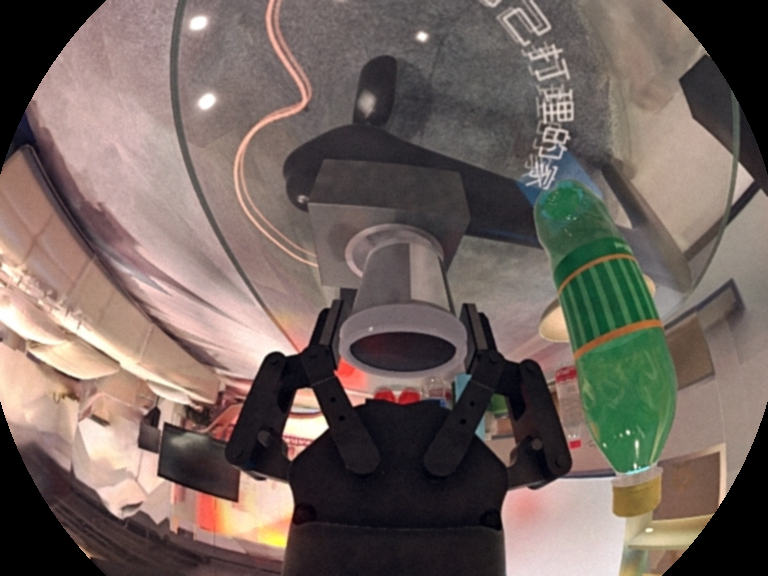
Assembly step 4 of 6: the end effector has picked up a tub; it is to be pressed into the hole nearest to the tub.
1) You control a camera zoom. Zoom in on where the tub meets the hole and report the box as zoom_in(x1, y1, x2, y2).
zoom_in(310, 200, 520, 410)
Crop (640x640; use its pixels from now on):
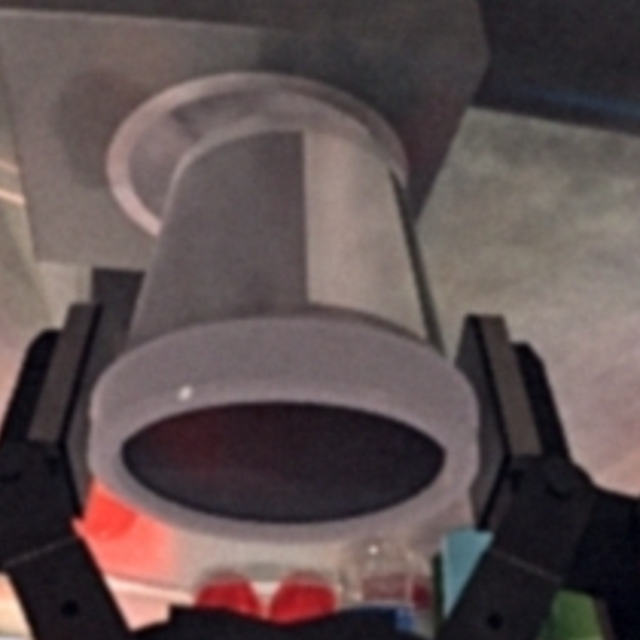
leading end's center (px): (288,194)
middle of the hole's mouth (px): (257,180)
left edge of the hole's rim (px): (129,178)
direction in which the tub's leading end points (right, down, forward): [0.06, -0.79, 0.61]
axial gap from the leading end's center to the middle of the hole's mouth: 7 mm
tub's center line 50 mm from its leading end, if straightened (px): (286,402)
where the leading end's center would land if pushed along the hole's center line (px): (288,170)
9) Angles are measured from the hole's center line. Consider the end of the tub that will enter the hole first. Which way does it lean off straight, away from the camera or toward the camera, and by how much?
Away from the camera, 6°
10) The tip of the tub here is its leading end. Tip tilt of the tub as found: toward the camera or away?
As found, the tip is tilted 6° away from the camera.
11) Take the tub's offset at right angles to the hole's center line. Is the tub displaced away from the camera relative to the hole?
No
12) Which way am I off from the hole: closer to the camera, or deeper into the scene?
Closer to the camera.
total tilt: 6°
